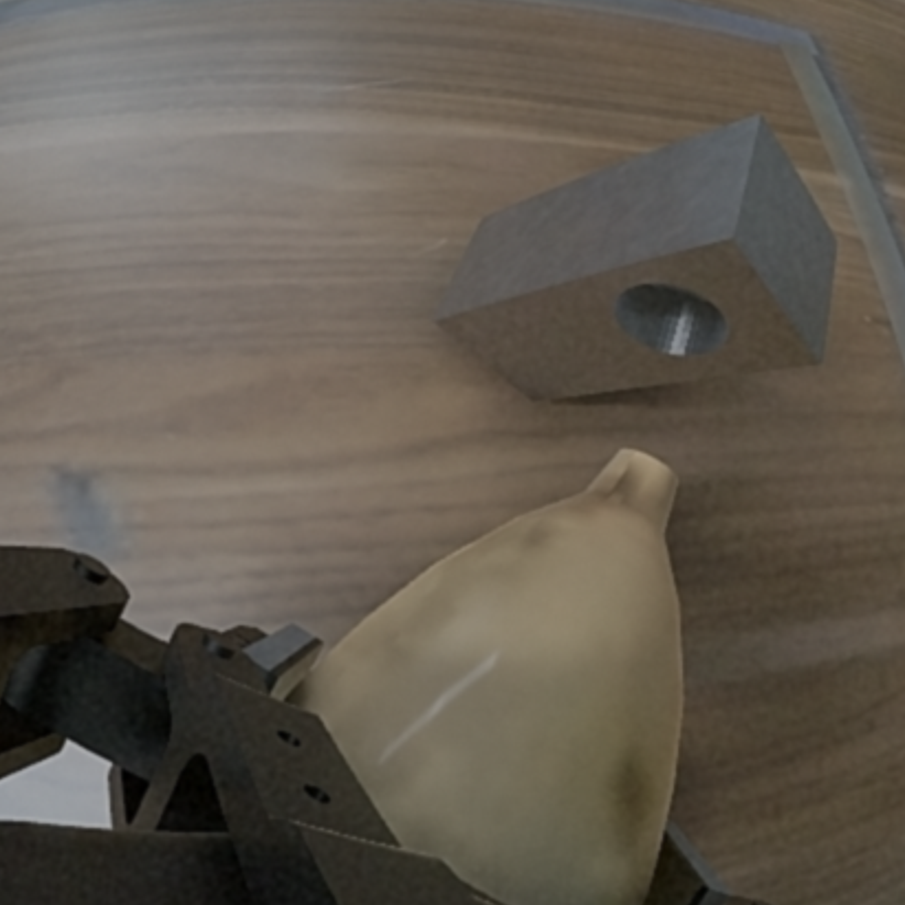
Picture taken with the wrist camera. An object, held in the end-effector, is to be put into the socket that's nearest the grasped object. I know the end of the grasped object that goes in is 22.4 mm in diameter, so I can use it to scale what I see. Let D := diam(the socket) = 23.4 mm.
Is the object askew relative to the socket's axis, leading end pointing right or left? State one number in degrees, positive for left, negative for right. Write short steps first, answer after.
Leading end at (651, 462)
50 mm back along its center line: (515, 710)
If it were straight, that would be at (571, 734)
The difference has a component of 61.6 px left
At about 6.05 px/mm, that's 61.6 / 6.05 = 10.2 mm
Its tail end leans asin(10.2 / 50) = 12° that way, so its leading end points right
Answer: -12
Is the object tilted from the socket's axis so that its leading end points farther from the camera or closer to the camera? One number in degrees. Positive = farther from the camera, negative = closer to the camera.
-5
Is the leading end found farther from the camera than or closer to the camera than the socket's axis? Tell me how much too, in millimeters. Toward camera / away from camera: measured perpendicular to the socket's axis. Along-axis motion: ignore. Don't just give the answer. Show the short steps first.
Leading end at (651, 462), socket at (670, 321)
Gap along the axis ≈ 30.2 mm
Pushed straight in, it lands at (687, 329)
Its miss has a component of 2.5 px farther from the camera
Scale that way ≈ 2.83 px/mm
Offset = 2.5 / 2.83 = 0.9 mm
Answer: 0.9 mm farther
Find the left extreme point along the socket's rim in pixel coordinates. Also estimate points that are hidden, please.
(614, 306)
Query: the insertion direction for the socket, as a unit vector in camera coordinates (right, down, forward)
[0.28, -0.88, 0.39]
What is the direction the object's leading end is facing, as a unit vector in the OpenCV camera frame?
[0.47, -0.83, 0.28]
